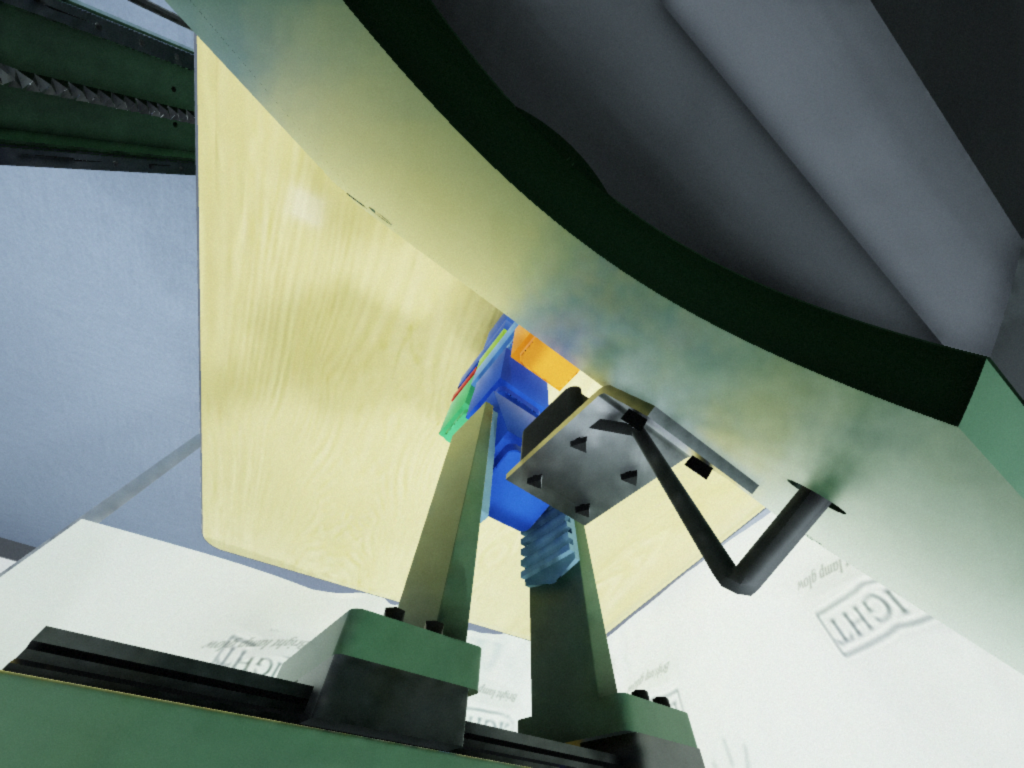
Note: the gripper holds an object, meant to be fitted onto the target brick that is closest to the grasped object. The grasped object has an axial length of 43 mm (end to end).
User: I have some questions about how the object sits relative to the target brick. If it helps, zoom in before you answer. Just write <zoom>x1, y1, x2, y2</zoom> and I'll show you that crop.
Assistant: <zoom>380, 300, 620, 540</zoom>
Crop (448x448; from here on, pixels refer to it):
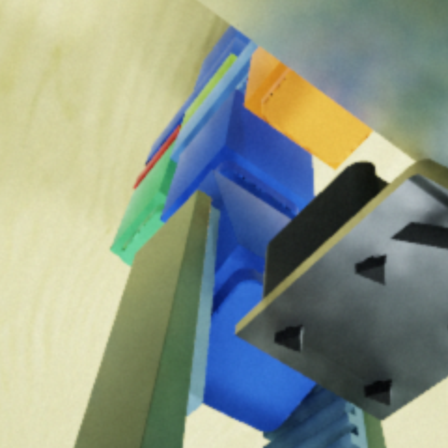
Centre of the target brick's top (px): [235, 223]
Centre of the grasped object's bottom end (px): [225, 250]
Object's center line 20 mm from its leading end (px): [238, 294]
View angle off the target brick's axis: 36°
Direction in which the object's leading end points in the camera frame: [-0.18, -0.34, 0.92]
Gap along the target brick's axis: 0.0174 m
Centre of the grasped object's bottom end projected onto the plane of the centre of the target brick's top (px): [231, 211]
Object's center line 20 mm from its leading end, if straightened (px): [217, 306]

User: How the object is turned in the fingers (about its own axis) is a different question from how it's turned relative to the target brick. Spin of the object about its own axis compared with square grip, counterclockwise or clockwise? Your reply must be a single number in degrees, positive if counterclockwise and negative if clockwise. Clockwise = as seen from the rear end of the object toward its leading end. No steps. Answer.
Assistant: 0

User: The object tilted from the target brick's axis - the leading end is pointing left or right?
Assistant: Left

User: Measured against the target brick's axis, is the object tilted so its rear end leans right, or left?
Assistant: Right

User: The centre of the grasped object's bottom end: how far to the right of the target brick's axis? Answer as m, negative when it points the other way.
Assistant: -0.0015

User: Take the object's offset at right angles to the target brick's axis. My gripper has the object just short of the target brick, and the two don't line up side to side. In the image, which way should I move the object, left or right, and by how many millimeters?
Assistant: Right, 1.5 mm

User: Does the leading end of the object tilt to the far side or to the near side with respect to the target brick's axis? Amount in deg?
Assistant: Far side, 11°

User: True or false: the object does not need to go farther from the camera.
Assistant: False

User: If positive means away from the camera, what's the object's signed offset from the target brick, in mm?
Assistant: -3.9 mm
